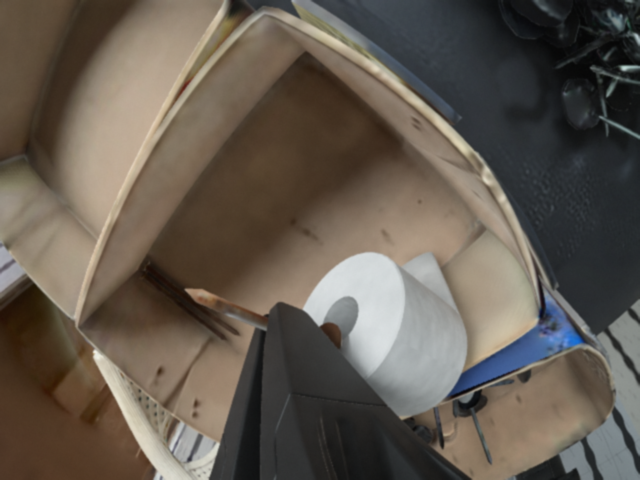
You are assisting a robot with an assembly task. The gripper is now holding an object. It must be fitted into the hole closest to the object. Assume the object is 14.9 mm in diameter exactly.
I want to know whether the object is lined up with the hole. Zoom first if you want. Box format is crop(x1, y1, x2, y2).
crop(130, 200, 410, 480)
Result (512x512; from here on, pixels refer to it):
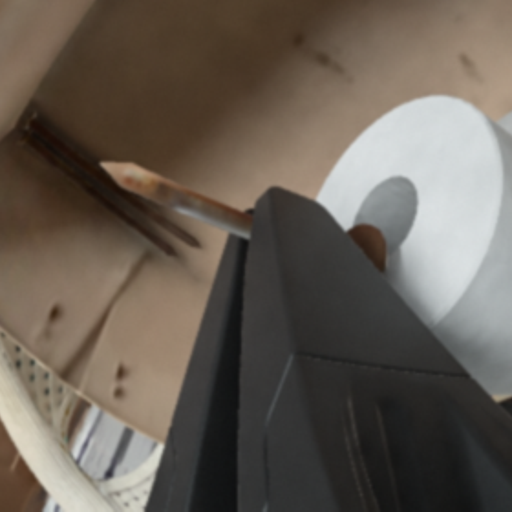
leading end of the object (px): (360, 268)
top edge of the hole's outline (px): (403, 176)
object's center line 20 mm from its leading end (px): (258, 231)
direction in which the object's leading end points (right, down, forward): [0.77, 0.45, 0.45]
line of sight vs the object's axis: 53°
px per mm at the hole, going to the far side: 3.3
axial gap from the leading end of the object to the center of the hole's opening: 3 mm

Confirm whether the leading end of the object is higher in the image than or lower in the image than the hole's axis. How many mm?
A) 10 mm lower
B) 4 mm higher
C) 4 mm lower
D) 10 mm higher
A

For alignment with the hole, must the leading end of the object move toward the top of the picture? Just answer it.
yes

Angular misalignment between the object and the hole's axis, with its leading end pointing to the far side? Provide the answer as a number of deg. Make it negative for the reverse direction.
1

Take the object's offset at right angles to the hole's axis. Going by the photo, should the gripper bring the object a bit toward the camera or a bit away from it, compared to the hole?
A bit away from the camera, 5 mm.

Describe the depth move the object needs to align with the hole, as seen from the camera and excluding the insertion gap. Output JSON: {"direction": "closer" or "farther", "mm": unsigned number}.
{"direction": "farther", "mm": 5}

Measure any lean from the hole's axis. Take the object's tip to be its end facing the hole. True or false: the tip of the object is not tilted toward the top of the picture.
False

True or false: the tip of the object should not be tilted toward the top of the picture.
True
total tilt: 4°
